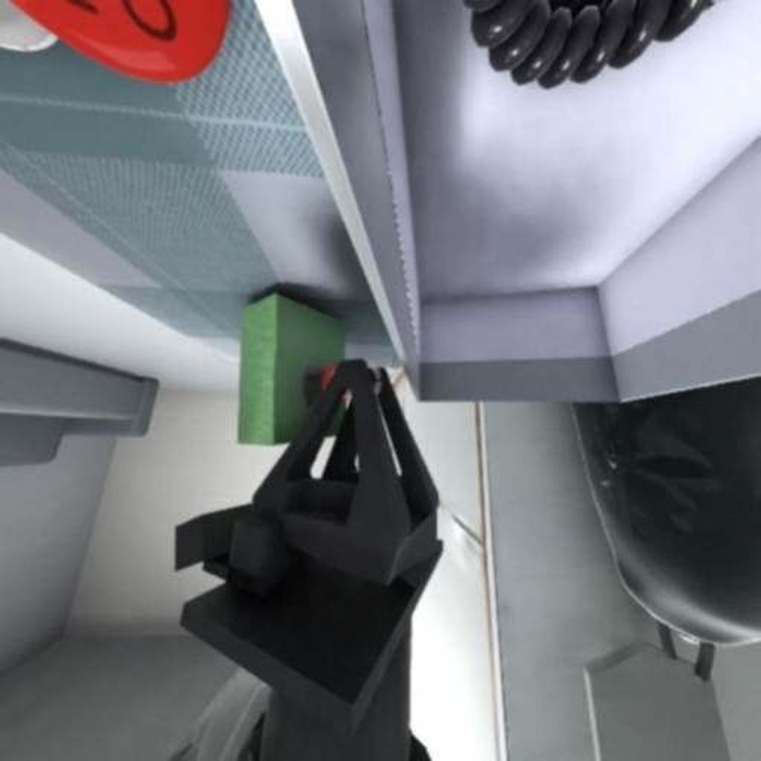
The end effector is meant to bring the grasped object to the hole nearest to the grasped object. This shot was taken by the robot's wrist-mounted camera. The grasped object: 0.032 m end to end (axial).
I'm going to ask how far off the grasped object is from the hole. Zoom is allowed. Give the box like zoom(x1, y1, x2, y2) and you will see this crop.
zoom(270, 290, 430, 450)
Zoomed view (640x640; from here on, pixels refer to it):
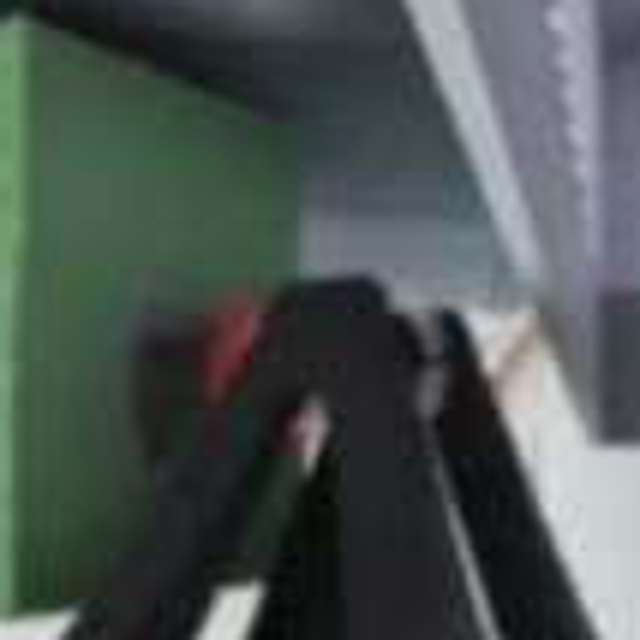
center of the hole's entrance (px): x=193, y=387
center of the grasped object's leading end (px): x=256, y=380
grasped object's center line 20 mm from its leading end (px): x=365, y=366
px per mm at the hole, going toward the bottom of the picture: 6.1
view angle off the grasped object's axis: 46°
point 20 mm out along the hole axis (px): x=286, y=375
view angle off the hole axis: 43°
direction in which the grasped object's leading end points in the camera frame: [-0.83, 0.10, 0.54]
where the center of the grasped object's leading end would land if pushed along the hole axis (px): x=164, y=392
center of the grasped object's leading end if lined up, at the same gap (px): x=284, y=375
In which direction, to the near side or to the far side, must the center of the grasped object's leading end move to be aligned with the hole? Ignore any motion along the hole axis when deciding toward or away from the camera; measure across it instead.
far side
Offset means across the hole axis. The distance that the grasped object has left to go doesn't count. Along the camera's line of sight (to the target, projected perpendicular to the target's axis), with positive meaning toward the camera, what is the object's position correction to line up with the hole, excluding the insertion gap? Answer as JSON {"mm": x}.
{"mm": -6.2}
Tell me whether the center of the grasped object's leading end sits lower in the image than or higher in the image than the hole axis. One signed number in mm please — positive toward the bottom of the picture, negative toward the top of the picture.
0.2
